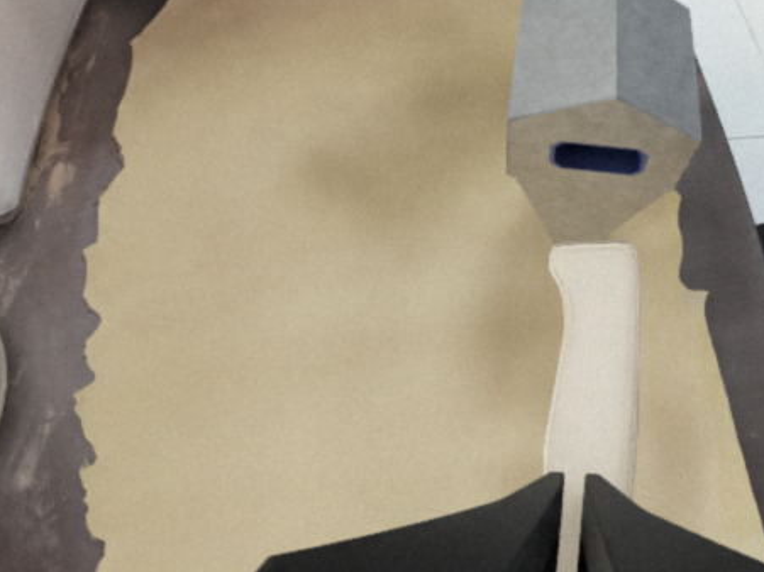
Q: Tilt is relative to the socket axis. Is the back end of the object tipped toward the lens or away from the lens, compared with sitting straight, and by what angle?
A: Toward the lens, 7°
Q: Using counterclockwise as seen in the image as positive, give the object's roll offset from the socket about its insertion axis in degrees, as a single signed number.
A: 18
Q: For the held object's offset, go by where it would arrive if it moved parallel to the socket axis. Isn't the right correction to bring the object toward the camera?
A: No
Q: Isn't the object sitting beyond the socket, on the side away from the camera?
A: No
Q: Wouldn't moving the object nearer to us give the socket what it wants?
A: No
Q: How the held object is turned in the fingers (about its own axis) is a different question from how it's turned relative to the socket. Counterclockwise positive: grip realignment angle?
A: -10°
